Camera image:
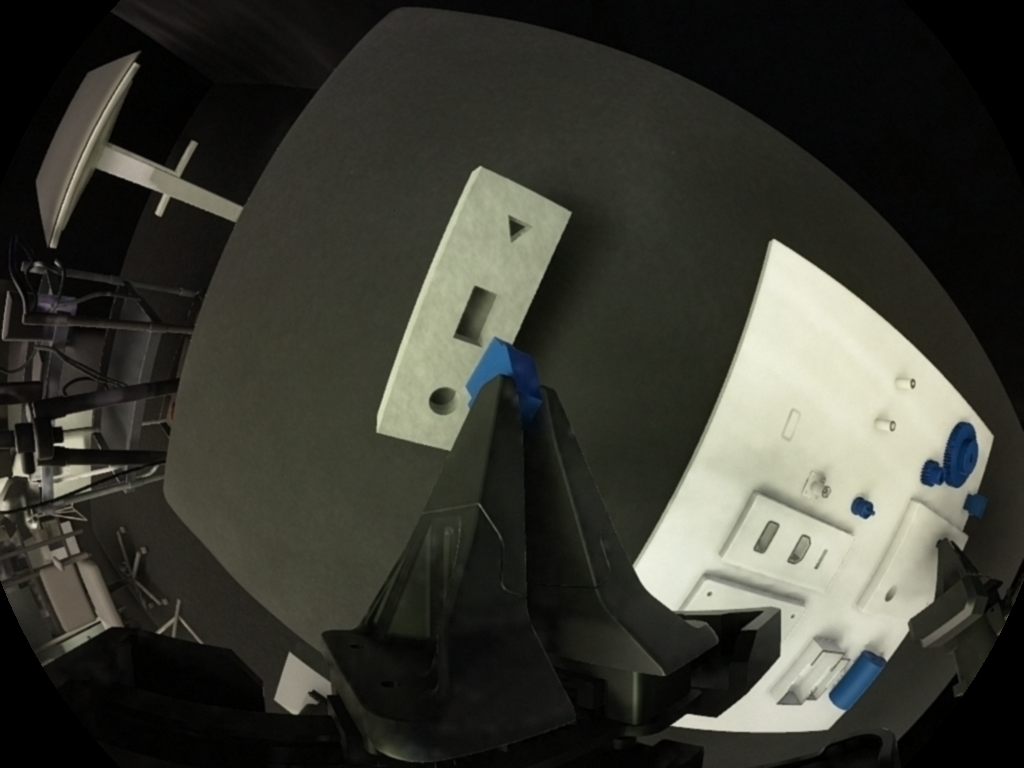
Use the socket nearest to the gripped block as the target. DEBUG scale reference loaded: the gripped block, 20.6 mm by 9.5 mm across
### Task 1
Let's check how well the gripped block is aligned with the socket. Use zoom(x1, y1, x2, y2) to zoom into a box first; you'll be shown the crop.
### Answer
zoom(360, 240, 550, 430)
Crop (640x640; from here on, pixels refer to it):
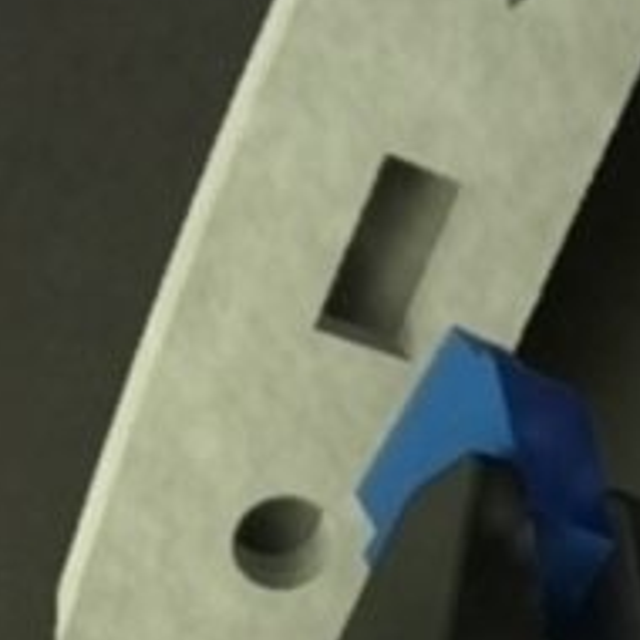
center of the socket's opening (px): (399,260)
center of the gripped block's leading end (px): (431,422)
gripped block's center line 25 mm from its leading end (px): (538,573)
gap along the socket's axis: 65.6 mm
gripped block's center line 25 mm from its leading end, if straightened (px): (511,541)
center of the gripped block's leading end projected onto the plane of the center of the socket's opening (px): (321,258)

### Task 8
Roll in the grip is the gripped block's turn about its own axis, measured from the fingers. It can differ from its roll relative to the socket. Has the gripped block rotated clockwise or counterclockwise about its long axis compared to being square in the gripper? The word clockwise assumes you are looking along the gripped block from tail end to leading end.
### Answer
clockwise

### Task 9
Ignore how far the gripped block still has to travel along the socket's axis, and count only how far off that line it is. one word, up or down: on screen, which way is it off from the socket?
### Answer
up

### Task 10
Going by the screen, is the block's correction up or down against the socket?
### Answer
The correction is down on the screen.

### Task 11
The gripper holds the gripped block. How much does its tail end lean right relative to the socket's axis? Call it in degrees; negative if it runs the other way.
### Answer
5

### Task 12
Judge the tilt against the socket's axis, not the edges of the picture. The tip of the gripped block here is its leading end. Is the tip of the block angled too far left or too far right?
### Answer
Too far left

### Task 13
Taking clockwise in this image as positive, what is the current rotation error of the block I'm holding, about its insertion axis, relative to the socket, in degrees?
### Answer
+6°

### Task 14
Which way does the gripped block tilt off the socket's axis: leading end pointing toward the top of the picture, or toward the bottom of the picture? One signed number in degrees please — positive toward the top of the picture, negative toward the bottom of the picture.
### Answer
7

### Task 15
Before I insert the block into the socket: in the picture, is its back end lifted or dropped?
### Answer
Dropped

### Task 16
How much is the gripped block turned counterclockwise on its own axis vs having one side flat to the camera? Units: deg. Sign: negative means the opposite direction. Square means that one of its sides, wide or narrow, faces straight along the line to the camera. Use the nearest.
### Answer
28

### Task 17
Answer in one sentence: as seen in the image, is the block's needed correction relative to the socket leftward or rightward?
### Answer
Its needed correction is rightward.
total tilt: 9°
